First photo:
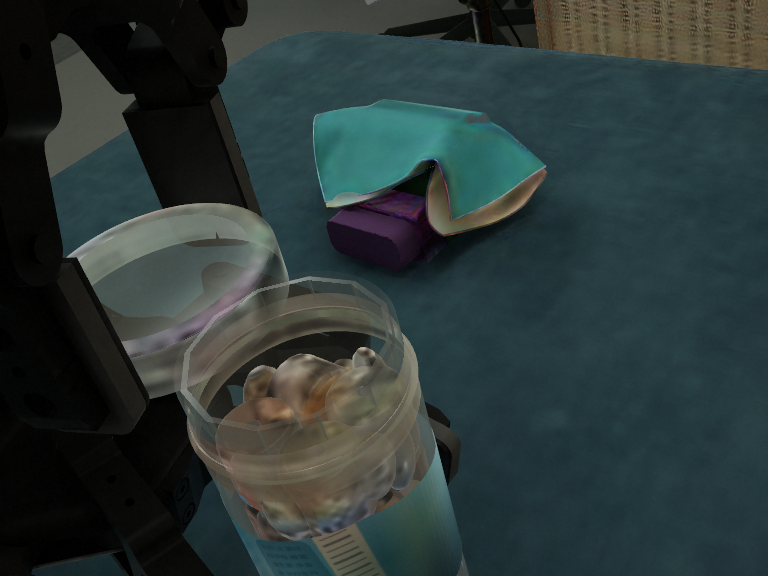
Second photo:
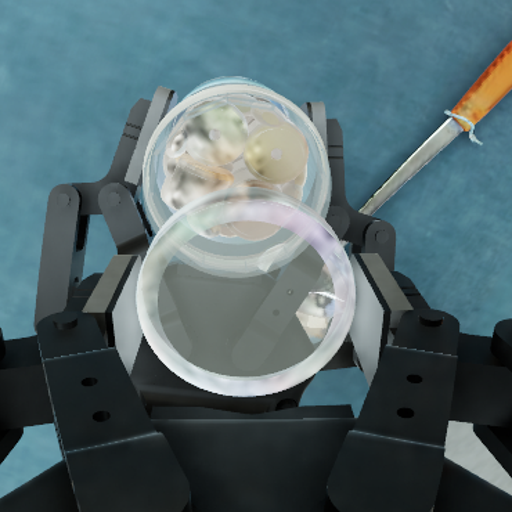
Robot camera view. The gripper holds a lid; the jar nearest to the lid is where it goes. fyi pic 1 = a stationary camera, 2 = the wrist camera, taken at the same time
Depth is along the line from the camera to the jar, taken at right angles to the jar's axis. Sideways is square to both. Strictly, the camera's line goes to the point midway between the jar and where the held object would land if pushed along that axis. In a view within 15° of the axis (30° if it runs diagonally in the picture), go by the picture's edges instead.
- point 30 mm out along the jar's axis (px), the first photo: (241, 238)
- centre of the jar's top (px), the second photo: (239, 189)
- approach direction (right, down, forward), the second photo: [-0.02, -0.33, 0.95]
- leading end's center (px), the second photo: (245, 288)

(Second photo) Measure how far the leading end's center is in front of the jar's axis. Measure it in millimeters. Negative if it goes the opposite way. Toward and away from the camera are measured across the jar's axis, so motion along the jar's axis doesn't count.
-24.3

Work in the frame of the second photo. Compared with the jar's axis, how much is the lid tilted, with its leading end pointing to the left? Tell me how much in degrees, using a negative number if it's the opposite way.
0
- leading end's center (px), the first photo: (168, 312)
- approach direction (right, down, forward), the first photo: [0.22, 0.77, 0.60]
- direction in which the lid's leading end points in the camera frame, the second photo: [-0.01, -0.32, 0.95]
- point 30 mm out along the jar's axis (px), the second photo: (242, 222)
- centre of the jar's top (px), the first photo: (284, 347)
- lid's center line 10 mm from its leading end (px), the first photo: (151, 276)
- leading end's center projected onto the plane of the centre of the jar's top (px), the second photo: (244, 272)
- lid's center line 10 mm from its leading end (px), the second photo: (246, 304)
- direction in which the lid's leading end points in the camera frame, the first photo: [0.21, 0.78, 0.59]
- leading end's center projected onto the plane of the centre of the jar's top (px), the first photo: (187, 350)

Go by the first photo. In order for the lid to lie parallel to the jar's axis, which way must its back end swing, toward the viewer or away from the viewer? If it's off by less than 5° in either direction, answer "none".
none
